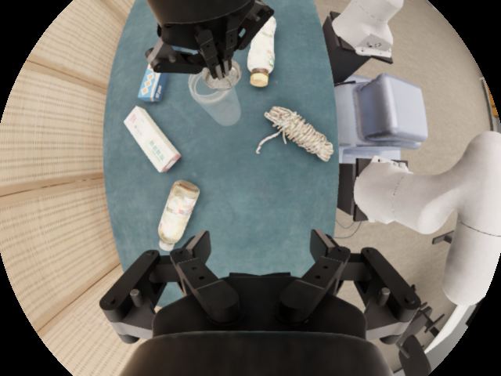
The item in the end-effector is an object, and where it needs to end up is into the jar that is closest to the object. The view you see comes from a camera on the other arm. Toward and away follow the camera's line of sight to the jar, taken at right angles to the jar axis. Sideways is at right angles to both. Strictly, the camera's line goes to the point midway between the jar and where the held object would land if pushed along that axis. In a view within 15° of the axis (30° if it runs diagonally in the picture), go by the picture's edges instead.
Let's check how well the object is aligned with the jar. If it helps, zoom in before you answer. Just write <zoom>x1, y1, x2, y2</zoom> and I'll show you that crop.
<zoom>180, 20, 300, 140</zoom>
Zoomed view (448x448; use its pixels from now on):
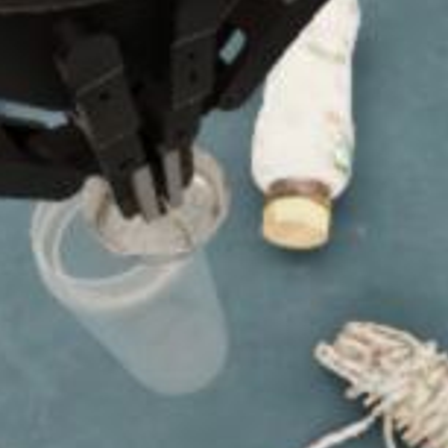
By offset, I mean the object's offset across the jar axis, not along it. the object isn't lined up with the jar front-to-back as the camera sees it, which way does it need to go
back, away from the camera
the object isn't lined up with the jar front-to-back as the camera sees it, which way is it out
forward, toward the camera
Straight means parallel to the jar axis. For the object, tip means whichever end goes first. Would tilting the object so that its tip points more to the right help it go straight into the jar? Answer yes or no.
yes
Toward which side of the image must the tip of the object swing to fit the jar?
Right
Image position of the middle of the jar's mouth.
(101, 217)
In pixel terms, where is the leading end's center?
(159, 215)
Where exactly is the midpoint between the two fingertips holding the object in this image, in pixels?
(148, 187)
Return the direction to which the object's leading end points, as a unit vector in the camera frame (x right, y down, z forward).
[-0.06, -0.11, 0.99]
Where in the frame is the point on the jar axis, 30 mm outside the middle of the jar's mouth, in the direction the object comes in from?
(79, 181)
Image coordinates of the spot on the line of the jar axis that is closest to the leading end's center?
(98, 213)
